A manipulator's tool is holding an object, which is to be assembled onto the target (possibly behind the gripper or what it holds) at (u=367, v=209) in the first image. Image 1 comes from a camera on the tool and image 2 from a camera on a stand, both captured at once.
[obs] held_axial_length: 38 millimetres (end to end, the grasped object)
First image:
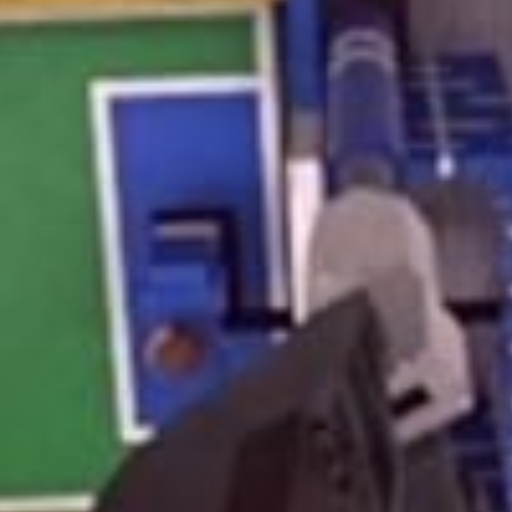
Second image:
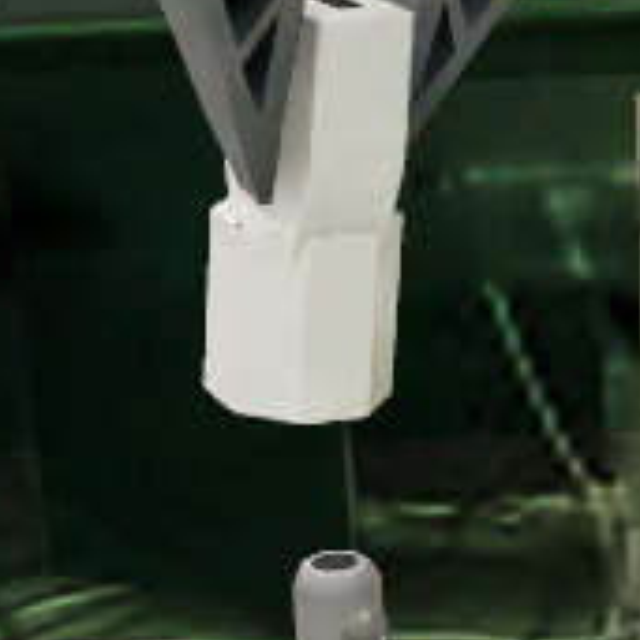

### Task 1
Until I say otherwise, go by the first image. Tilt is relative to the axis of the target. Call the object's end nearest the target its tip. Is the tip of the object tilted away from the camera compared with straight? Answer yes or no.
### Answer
no
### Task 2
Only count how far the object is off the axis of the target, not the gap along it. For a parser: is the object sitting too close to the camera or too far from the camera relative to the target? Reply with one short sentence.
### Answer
It is too close to the camera.
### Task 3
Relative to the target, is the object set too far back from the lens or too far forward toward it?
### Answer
Too far forward toward the lens, 2 mm.
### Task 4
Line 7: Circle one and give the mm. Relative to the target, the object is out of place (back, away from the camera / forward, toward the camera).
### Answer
Forward, toward the camera, 2 mm
